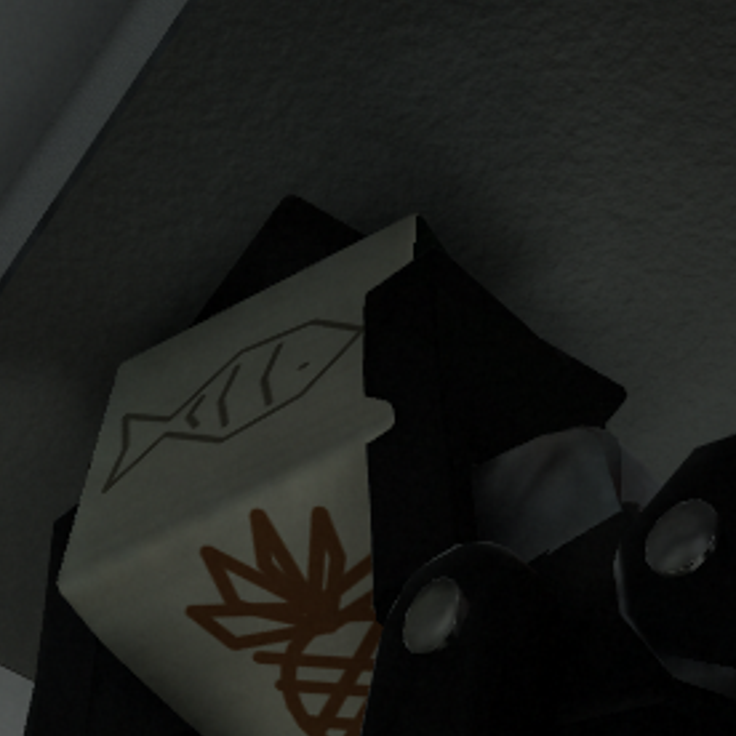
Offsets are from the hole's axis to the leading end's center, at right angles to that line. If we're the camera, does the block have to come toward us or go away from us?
away from us

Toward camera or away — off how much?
2.4 mm toward the camera.

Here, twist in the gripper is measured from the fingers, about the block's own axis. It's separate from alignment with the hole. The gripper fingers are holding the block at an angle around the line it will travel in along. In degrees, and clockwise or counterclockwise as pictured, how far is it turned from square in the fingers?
8 degrees, clockwise

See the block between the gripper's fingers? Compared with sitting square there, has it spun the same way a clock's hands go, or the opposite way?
It has spun the same way as a clock's hands, by 8°.

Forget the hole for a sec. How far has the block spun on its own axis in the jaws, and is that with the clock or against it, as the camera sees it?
8 degrees with the clock

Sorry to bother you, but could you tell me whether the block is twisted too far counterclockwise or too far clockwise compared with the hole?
Clockwise

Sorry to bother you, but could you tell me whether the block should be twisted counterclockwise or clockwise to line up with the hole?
Counterclockwise
